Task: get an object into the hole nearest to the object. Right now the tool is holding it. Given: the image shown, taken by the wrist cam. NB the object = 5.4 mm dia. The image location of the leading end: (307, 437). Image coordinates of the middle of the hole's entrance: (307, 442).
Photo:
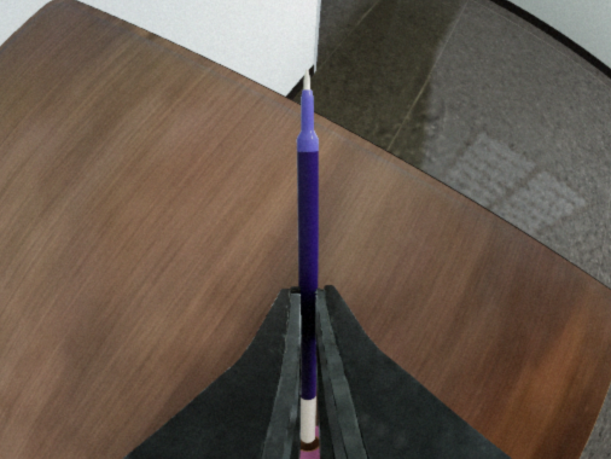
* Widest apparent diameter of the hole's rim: 24 px
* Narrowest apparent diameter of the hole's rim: 15 px
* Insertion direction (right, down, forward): [0.01, 1.00, 0.02]
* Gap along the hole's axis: 2.9 mm
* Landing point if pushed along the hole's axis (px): (307, 442)

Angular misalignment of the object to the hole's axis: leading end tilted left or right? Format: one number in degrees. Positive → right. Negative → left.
0

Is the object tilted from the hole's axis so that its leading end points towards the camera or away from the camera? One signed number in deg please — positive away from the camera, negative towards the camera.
8

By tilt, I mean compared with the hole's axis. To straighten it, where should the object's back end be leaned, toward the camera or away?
It should be leaned away from the camera.
